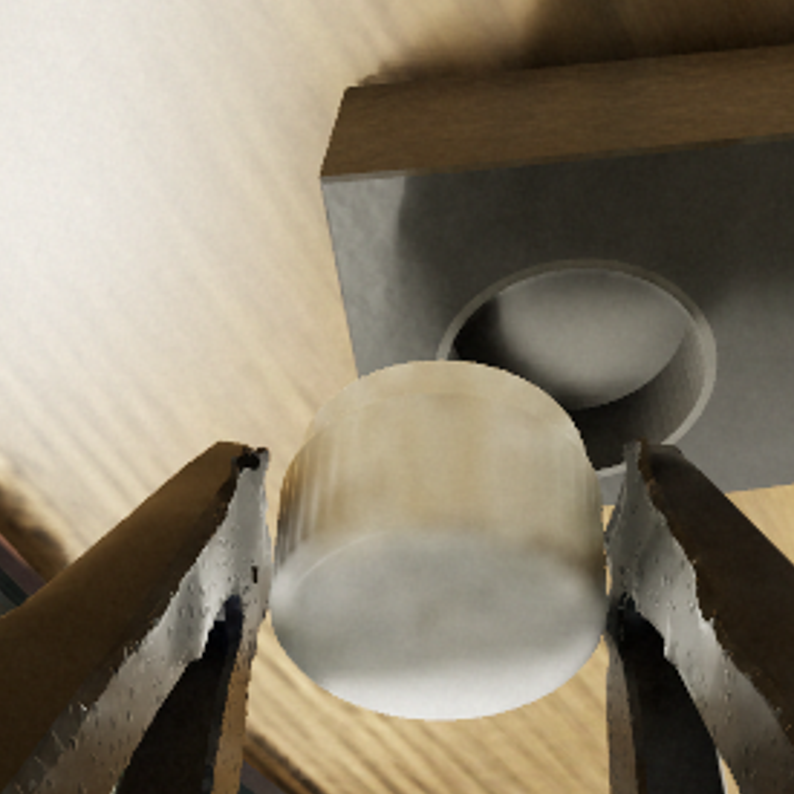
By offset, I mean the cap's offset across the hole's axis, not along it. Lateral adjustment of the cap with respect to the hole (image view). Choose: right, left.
Right
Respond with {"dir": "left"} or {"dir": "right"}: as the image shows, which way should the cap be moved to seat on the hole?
{"dir": "right"}
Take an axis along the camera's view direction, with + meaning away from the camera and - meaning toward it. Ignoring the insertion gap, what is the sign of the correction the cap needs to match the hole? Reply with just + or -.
+
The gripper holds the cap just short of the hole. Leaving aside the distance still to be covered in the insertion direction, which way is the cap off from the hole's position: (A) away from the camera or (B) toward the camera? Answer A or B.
B
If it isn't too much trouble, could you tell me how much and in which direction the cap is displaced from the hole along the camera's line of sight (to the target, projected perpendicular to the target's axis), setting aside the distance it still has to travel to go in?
5.7 mm toward the camera
